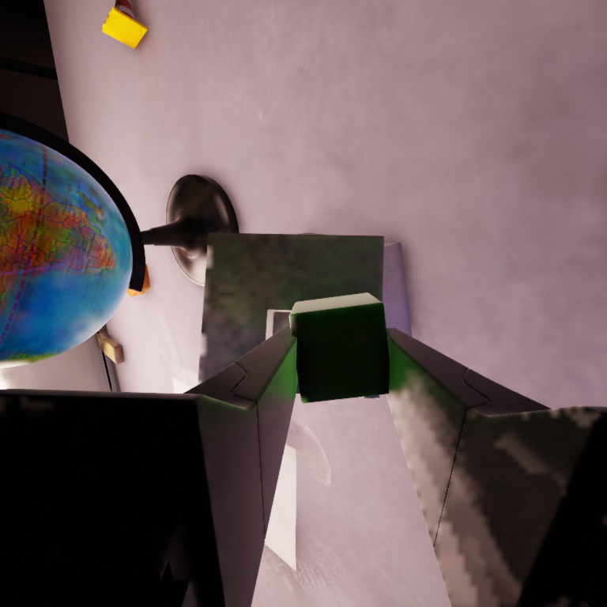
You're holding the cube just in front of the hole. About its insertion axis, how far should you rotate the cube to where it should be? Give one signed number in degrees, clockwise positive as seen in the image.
+10°

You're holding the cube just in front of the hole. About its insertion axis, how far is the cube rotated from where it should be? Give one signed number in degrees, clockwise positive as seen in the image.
-10°

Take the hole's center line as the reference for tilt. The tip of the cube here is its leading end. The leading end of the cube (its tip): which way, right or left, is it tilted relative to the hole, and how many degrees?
Left, 3°

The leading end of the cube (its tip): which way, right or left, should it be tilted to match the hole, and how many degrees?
Right, 3°

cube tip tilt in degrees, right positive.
-3

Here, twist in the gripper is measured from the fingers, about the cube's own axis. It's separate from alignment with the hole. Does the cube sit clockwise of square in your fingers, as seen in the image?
No

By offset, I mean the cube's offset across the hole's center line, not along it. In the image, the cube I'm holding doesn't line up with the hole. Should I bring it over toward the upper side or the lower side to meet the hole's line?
lower

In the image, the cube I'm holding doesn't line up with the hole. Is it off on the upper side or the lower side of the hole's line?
upper

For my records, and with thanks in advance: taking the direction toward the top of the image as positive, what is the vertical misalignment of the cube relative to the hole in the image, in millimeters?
+4 mm

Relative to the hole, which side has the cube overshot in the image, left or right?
Right

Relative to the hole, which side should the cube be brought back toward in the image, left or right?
Left

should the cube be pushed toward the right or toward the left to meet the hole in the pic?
toward the left

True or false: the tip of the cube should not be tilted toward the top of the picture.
True

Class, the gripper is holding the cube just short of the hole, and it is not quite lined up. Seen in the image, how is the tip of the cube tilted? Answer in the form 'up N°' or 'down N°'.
up 13°
